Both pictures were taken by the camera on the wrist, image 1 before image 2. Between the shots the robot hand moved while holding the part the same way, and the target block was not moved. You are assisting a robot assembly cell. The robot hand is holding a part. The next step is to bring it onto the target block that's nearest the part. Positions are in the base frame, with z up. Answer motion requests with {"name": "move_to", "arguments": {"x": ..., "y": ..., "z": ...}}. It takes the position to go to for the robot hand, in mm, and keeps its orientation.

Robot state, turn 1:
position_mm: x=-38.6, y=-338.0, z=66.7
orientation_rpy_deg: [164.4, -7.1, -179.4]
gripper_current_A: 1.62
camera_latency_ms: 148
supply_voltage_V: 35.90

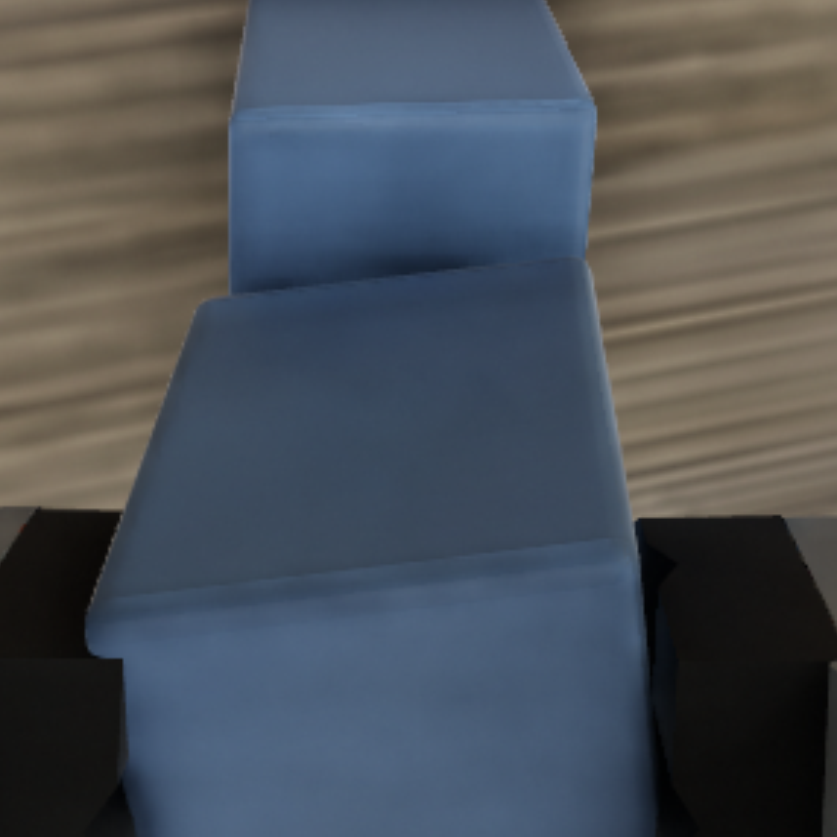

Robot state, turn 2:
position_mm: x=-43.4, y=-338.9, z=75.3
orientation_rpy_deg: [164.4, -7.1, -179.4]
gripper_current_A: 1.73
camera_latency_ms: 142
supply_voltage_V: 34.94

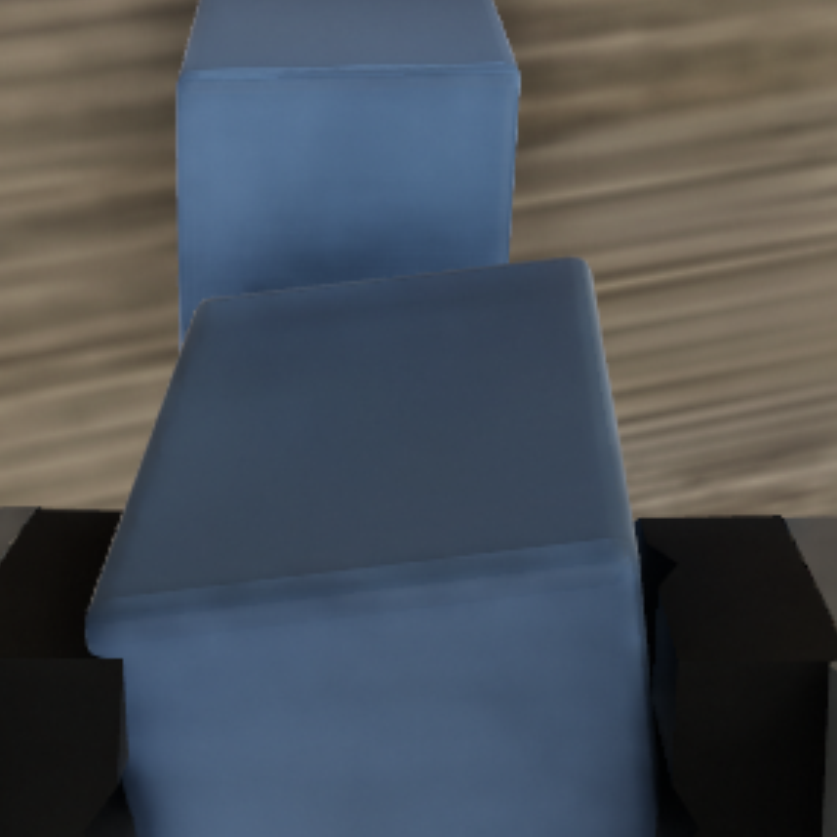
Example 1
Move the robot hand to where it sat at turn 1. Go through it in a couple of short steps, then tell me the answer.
Now at x=-43.4, y=-338.9, z=75.3
Move by x=4.8, y=0.9, z=-8.6
x: -43.4 + 4.8 = -38.6
y: -338.9 + 0.9 = -338.0
z: 75.3 - 8.6 = 66.7
So: {"name": "move_to", "arguments": {"x": -38.6, "y": -338.0, "z": 66.7}}
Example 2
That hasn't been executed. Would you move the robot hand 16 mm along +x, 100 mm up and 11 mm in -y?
{"name": "move_to", "arguments": {"x": -27.4, "y": -349.9, "z": 175.3}}
